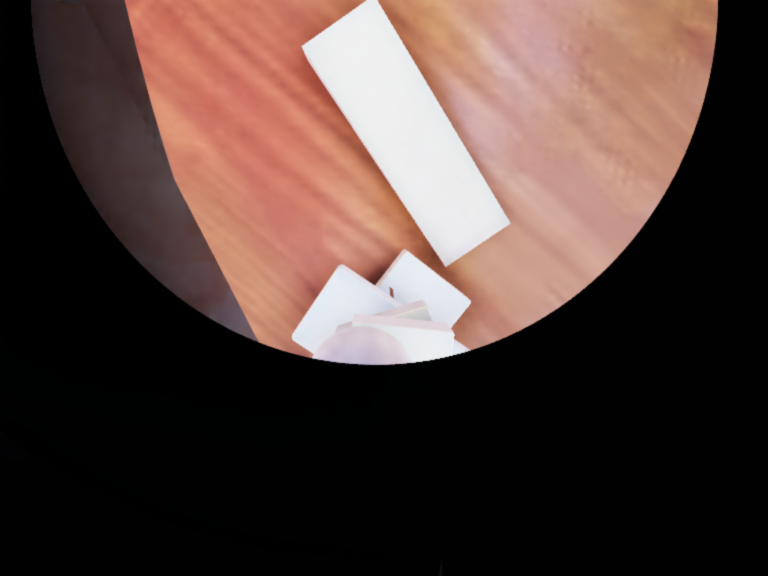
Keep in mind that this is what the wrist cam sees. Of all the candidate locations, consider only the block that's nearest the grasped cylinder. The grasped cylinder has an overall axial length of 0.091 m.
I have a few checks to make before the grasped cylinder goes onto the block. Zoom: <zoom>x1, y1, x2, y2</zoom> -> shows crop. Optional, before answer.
<zoom>220, 230, 540, 550</zoom>
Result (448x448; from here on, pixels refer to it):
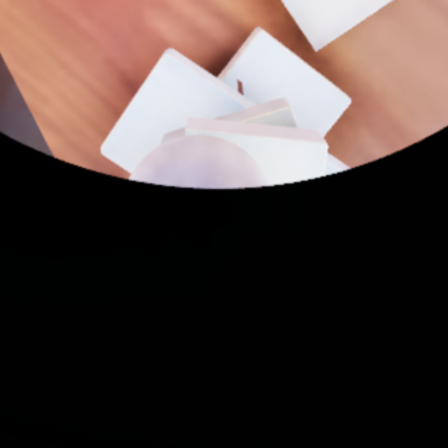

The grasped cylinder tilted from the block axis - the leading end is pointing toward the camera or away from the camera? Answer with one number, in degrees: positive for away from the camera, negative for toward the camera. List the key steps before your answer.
Leading end at (198, 209)
10 mm back along its center line: (197, 219)
If it were straight, that would be at (197, 224)
The difference has a component of 4.5 px toward the camera
At about 5.19 px/mm, that's 4.5 / 5.19 = 0.9 mm
Its tail end leans asin(0.9 / 10) = 5° that way, so its leading end points away from the camera
Answer: +5

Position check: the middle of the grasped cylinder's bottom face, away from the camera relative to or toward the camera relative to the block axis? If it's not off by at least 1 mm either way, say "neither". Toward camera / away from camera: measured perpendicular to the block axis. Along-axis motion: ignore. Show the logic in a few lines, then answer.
Leading end at (198, 209), block at (249, 207)
Gap along the axis ≈ 2.9 mm
Pushed straight on, it lands at (198, 206)
Its miss has a component of 3.6 px toward the camera
Scale that way ≈ 4.82 px/mm
Offset = 3.6 / 4.82 = 0.7 mm
Answer: neither

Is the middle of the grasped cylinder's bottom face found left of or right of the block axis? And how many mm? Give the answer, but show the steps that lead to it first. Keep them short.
Leading end at (198, 209), block at (249, 207)
Gap along the axis ≈ 2.9 mm
Pushed straight on, it lands at (198, 206)
Its miss has a component of 50.4 px left
Scale that way ≈ 4.95 px/mm
Offset = 50.4 / 4.95 = 10.2 mm
Answer: Left, 10.2 mm

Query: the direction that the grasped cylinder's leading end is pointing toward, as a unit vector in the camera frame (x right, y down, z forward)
[-0.03, -0.04, 1.00]

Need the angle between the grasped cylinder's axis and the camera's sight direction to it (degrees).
11°

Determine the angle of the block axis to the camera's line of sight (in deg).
16°

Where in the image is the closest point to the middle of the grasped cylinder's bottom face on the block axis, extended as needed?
(249, 211)

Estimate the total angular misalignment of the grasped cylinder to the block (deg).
5°
